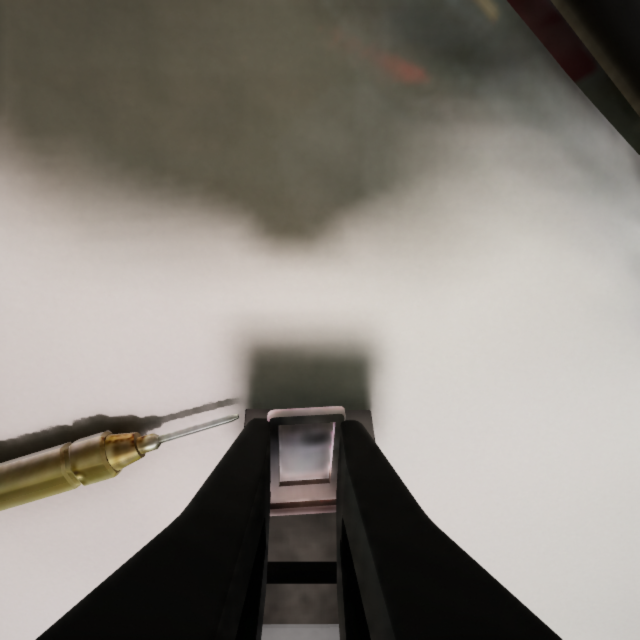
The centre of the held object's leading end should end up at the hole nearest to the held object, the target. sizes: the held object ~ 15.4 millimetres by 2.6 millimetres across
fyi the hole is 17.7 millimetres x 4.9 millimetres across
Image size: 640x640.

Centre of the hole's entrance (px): (312, 572)
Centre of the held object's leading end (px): (303, 509)
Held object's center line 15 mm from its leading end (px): (300, 441)
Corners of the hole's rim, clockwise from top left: (263, 561), (359, 561), (361, 583), (262, 583)
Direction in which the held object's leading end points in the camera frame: [0.02, 0.83, 0.55]
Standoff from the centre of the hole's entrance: 19.0 mm
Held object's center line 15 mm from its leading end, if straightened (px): (305, 439)
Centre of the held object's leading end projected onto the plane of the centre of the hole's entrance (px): (300, 585)
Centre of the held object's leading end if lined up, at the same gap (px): (315, 496)

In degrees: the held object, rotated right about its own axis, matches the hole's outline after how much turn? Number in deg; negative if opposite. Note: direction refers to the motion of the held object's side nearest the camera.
-2

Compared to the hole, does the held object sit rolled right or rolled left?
Right

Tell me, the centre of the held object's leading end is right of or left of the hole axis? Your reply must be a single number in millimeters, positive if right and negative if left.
-2.0

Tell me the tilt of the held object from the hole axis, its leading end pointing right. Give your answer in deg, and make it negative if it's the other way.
3

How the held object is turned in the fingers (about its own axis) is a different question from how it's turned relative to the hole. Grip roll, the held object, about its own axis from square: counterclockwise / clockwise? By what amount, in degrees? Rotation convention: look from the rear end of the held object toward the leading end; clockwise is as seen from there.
4° counterclockwise

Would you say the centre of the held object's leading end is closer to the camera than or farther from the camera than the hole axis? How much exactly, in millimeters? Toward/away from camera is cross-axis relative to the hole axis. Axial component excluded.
3.0 mm closer

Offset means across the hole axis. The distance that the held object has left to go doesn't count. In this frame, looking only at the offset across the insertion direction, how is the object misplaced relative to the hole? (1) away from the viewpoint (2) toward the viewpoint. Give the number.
2
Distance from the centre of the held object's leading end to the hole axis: 3.6 mm
